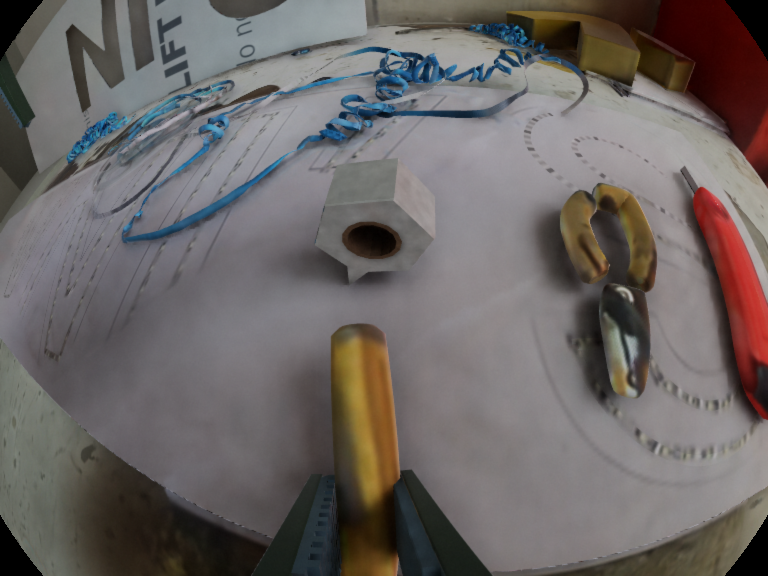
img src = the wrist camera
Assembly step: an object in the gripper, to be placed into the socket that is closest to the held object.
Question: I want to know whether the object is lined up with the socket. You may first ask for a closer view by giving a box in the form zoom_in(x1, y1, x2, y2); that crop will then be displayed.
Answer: zoom_in(170, 160, 580, 570)
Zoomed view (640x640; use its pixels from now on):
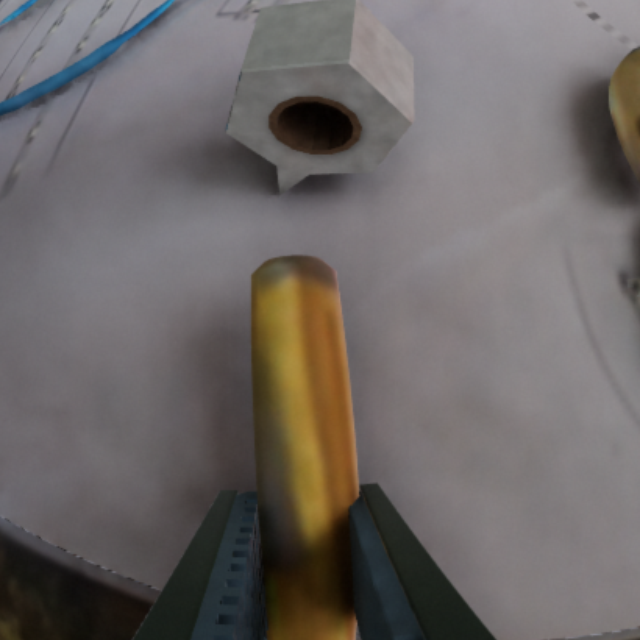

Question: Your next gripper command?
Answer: Swing the object's tail end 8° left and 9° toward the camera, pivoting on its leading end. Move the object 3 mm away from the camera. Then slide it straight in.
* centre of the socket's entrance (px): (314, 127)
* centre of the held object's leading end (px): (294, 261)
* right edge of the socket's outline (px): (353, 133)
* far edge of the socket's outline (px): (311, 149)
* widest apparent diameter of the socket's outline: 77 px
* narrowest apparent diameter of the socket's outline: 48 px
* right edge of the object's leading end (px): (331, 261)
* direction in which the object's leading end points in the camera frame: [-0.03, -0.94, 0.35]
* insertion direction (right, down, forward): [0.09, -0.86, 0.50]
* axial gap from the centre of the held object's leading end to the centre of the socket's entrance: 34 mm
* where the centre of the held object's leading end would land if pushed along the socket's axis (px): (315, 120)
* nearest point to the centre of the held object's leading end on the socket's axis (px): (294, 266)
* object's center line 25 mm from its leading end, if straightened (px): (277, 395)
